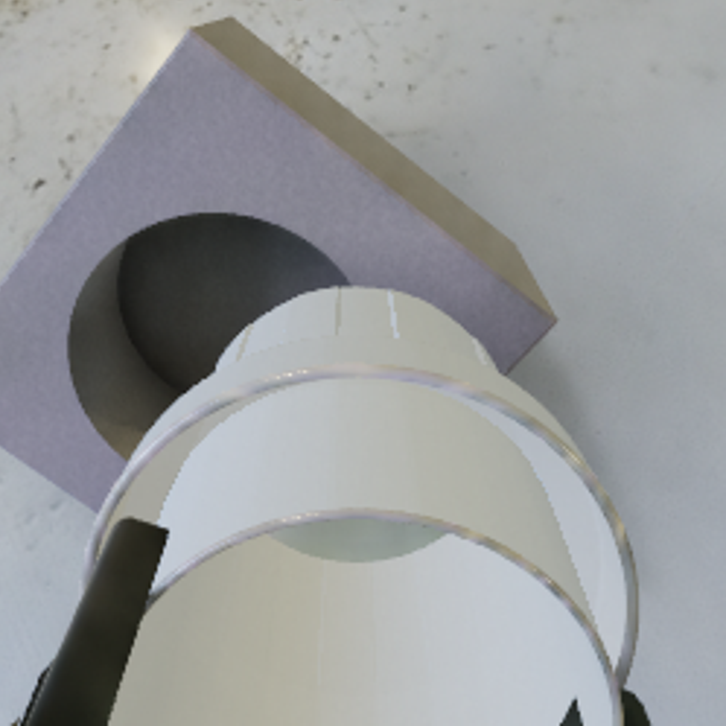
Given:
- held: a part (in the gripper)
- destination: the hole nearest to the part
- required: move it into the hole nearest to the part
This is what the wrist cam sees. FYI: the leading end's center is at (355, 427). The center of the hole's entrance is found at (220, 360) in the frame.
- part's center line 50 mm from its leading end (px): (357, 636)
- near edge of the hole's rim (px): (247, 215)
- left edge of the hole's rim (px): (68, 330)
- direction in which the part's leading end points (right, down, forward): [0.02, -0.21, 0.98]
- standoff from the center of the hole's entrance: 33.9 mm
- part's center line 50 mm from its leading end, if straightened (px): (350, 644)
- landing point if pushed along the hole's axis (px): (357, 346)

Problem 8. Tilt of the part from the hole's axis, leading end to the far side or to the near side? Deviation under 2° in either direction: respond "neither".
neither

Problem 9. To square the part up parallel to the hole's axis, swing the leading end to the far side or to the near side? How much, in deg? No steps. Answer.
near side, 1°

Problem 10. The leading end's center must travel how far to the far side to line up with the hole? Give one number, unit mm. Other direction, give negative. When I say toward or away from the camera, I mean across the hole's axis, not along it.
10.6

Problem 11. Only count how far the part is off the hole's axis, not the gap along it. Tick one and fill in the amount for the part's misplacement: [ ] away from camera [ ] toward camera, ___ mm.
Toward camera, 10.6 mm

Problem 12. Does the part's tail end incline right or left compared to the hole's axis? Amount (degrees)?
right, 1°
